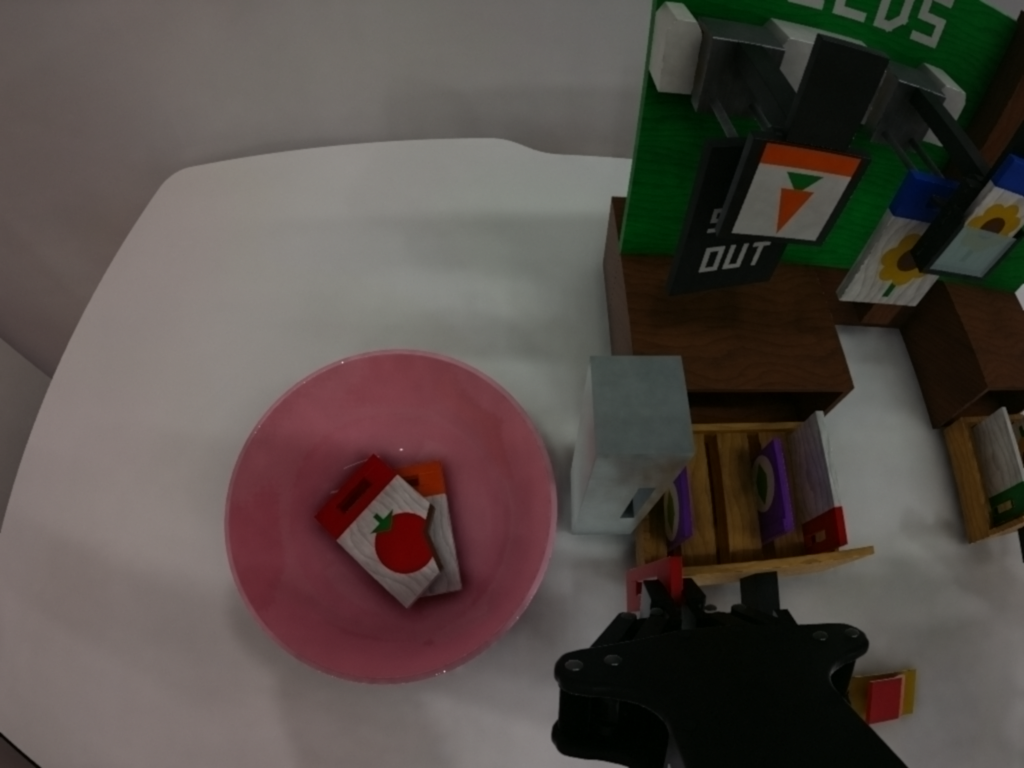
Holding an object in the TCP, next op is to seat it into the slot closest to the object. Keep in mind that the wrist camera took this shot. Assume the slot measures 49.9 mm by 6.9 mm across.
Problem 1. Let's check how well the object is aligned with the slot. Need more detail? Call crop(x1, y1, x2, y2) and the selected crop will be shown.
crop(550, 430, 720, 600)
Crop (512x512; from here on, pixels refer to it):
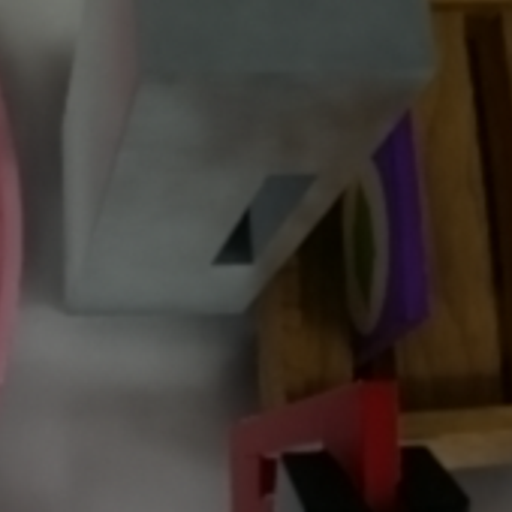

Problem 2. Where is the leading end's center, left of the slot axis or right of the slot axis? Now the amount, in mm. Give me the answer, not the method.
4.9 mm right

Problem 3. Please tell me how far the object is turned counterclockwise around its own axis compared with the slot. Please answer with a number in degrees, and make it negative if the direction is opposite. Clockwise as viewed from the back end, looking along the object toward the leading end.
-10

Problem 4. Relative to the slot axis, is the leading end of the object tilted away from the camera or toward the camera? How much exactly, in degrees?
1° toward
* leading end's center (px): [304, 404]
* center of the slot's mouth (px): [259, 224]
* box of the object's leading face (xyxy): [228, 379, 396, 424]
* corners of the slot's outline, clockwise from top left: [267, 175], [320, 173], [252, 264], [209, 266]
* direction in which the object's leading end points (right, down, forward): [0.03, -0.89, 0.45]
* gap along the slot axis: 26.0 mm
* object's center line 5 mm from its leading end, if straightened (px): [305, 440]
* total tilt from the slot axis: 1°
